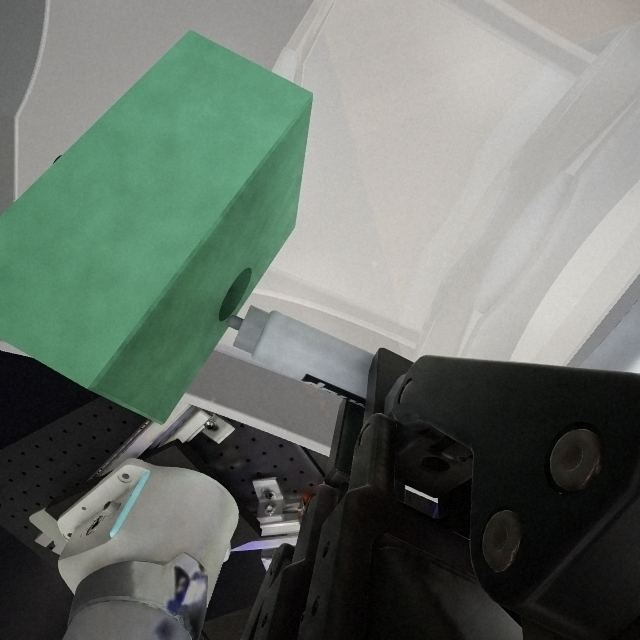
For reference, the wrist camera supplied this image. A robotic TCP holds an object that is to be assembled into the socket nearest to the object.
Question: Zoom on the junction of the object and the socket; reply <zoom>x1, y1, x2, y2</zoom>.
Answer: <zoom>140, 160, 460, 480</zoom>
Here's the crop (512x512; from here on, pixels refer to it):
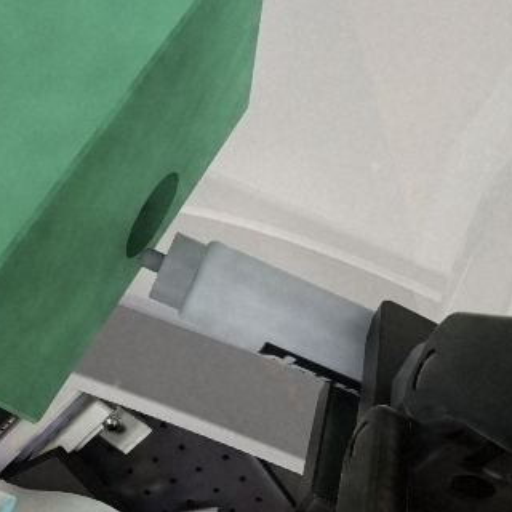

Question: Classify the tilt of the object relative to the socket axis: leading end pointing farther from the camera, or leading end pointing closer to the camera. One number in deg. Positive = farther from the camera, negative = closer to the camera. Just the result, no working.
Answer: -11

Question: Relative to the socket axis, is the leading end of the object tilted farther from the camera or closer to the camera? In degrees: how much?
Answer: Closer, 11°

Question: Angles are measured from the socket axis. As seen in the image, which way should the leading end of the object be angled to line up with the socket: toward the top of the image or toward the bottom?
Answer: top

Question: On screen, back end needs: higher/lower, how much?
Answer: Lower, 5°

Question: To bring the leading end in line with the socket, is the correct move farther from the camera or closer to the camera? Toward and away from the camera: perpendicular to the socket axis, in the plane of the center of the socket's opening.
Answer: Farther

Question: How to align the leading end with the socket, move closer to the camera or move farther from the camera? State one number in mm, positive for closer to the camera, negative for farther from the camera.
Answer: -8.0

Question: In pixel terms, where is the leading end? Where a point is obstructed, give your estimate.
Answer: (139, 254)

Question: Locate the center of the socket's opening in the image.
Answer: (153, 215)

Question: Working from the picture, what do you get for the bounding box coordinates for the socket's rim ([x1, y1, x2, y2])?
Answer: [125, 172, 178, 258]

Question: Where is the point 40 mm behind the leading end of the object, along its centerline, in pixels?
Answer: (320, 333)

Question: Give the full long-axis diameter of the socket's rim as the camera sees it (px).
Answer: 98 px

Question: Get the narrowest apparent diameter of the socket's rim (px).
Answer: 25 px

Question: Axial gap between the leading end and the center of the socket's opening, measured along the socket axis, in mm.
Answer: 3.6 mm

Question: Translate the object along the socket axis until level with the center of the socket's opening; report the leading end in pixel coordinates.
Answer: (123, 245)

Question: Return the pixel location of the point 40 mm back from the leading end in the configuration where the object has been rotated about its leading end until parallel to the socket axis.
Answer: (316, 352)

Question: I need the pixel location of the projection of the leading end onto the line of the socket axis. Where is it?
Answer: (167, 223)

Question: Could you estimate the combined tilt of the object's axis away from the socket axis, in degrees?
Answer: 12°

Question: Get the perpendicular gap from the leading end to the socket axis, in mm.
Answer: 11.5 mm
